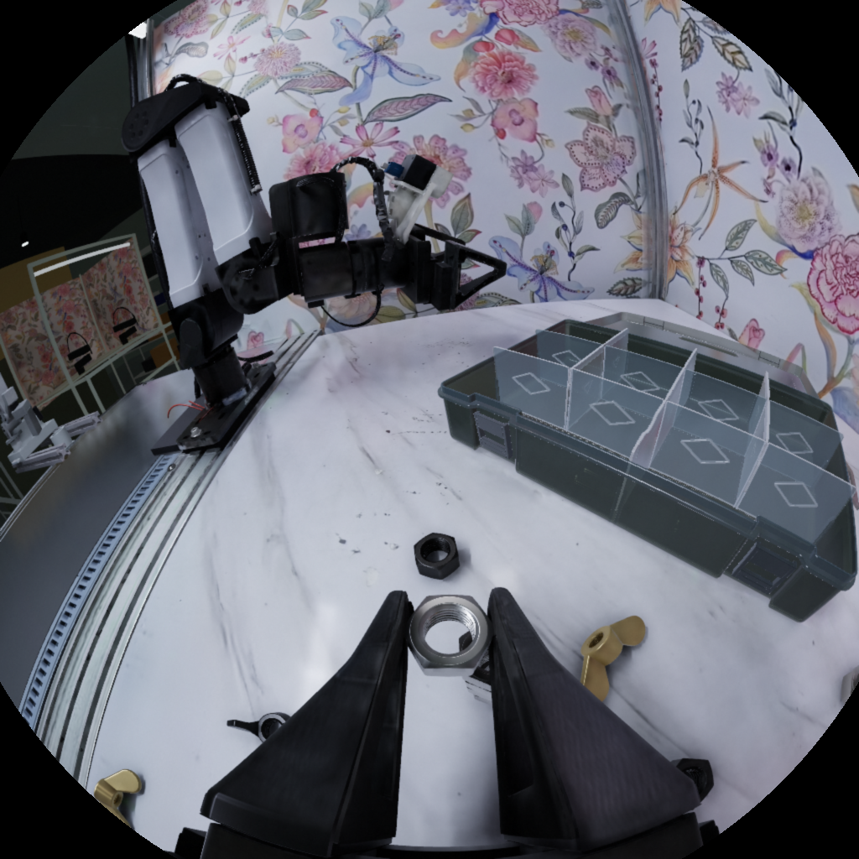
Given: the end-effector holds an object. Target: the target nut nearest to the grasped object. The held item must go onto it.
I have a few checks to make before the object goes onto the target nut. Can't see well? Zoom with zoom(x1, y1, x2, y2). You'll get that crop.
zoom(320, 510, 610, 800)
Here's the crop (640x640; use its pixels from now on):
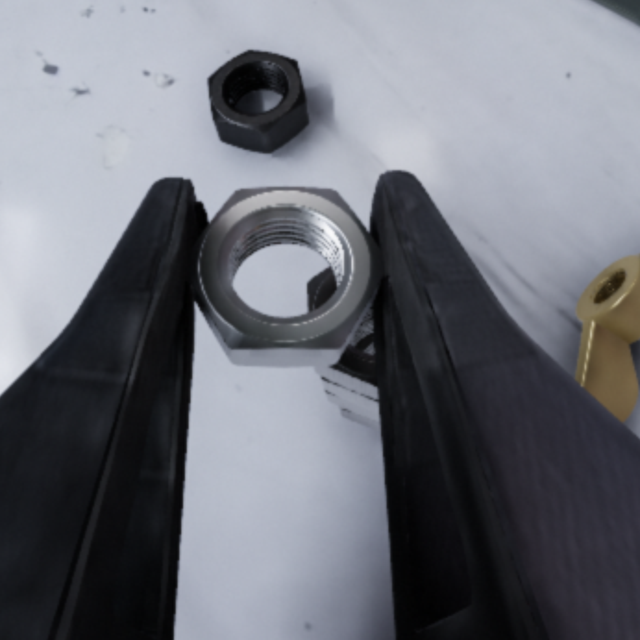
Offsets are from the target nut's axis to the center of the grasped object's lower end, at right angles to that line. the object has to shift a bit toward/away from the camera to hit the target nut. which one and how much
toward, 2 mm
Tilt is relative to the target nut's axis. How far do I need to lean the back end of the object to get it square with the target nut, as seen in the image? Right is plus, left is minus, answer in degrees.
-7°
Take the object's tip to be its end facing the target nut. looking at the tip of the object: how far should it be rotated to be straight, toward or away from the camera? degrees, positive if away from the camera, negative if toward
-2°
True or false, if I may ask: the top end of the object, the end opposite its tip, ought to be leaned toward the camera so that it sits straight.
False
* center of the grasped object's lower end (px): (284, 291)
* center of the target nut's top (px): (383, 309)
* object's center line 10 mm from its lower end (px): (285, 268)
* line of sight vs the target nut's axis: 18 degrees
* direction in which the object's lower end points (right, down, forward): [0.03, 0.81, 0.59]
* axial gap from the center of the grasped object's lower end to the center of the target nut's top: 11 mm
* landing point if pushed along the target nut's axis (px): (292, 314)
